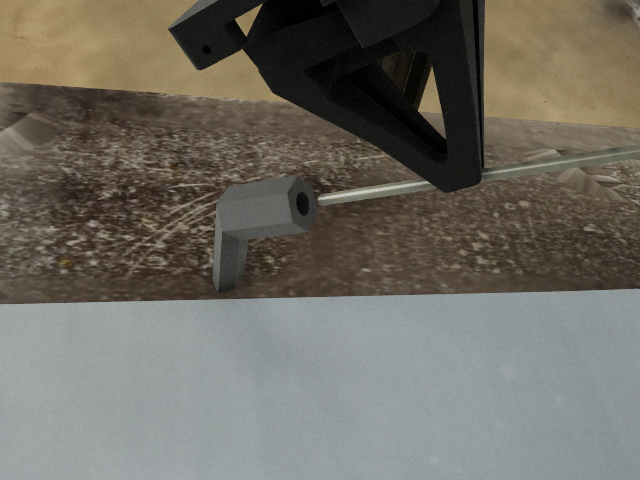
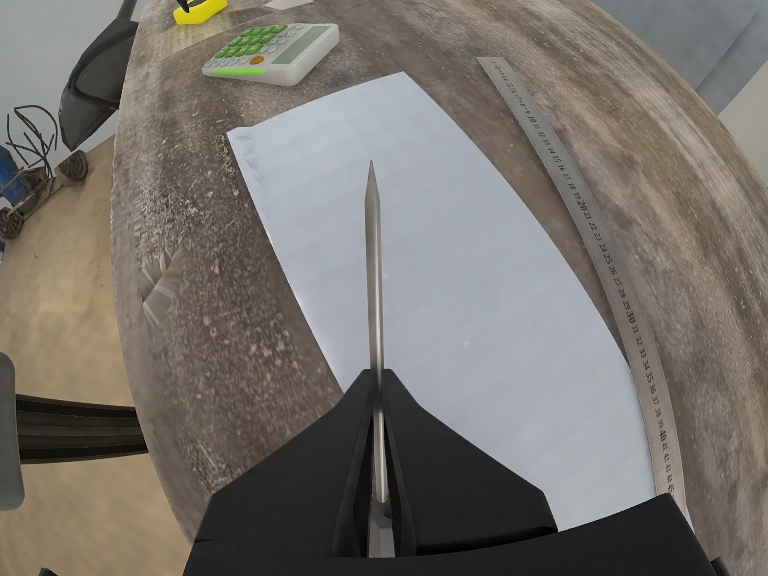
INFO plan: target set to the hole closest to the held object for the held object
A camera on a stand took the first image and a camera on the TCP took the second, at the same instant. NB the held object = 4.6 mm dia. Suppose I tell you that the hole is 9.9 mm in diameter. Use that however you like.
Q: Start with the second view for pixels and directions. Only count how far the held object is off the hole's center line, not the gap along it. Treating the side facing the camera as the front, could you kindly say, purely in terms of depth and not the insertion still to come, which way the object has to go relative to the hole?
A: Toward the front

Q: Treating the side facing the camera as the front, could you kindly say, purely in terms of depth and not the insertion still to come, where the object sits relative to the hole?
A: Behind it

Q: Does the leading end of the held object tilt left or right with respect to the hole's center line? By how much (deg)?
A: Right, 1°

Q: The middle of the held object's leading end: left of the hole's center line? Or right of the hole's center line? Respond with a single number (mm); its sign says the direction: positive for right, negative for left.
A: -4.8
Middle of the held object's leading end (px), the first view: (319, 200)
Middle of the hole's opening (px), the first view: (302, 203)
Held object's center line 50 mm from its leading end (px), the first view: (436, 182)
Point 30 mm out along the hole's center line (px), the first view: (369, 194)
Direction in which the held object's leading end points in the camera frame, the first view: [-0.86, 0.10, 0.50]
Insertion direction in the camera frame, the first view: [-0.86, 0.09, 0.51]
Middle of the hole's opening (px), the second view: (393, 510)
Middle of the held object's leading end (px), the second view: (382, 499)
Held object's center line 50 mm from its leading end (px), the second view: (378, 410)
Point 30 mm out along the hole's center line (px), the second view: (394, 464)
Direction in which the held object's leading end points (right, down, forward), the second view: [0.02, 0.97, 0.26]
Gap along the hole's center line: 4.7 mm
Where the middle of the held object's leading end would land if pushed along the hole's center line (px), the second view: (382, 506)
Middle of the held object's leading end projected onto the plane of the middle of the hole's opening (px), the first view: (309, 201)
